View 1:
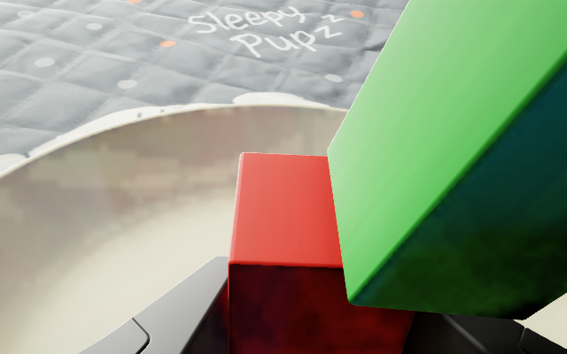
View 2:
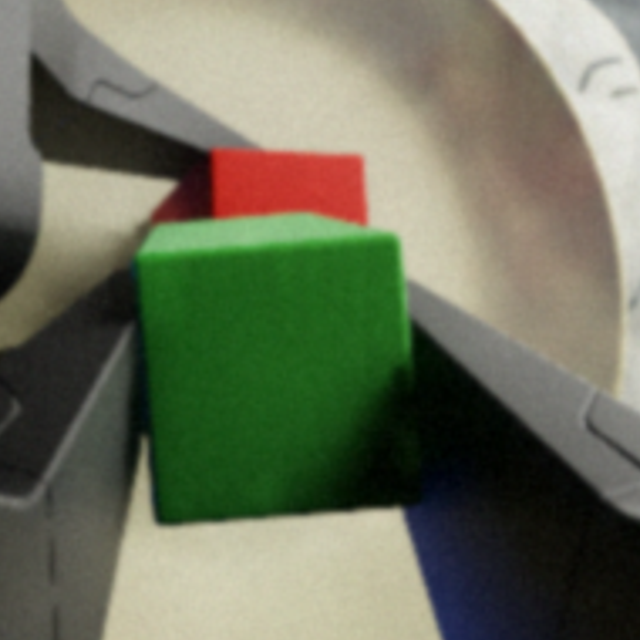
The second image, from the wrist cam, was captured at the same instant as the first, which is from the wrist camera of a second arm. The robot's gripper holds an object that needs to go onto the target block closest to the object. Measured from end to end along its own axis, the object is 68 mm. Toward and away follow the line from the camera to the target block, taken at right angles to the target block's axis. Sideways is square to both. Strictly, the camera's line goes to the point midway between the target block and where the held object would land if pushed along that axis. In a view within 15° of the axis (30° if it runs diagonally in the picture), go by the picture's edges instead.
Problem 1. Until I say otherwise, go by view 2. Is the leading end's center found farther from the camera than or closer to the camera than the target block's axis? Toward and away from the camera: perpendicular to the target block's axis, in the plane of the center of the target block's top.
closer
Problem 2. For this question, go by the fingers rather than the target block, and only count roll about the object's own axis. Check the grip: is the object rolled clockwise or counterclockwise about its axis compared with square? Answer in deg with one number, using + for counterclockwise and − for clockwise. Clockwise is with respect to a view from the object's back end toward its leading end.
+6.3
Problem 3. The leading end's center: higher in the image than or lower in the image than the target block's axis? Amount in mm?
6.5 mm lower
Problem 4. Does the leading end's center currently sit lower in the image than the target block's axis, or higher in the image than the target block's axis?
lower
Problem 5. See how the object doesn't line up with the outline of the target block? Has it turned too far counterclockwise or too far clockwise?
counterclockwise
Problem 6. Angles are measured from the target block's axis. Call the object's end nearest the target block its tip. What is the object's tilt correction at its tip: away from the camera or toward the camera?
The tip needs 17.1° toward the camera.
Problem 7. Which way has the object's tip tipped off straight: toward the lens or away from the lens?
Away from the lens, by 17.1°.
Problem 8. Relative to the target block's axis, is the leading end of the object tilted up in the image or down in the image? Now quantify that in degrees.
6.9° up
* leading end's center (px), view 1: [418, 231]
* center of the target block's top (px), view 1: [323, 202]
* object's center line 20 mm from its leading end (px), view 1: [494, 147]
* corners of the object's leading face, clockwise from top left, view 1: [324, 150], [471, 175], [525, 323], [346, 307]
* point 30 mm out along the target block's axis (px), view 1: [346, 46]
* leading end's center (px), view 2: [237, 297]
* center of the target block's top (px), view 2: [293, 230]
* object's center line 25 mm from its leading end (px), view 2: [247, 318]
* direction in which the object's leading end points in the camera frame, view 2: [0.02, -0.02, 1.00]
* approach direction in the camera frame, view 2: [-0.20, 0.21, 0.96]
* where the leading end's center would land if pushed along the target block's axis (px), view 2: [228, 300]
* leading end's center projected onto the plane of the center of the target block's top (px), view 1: [410, 258]
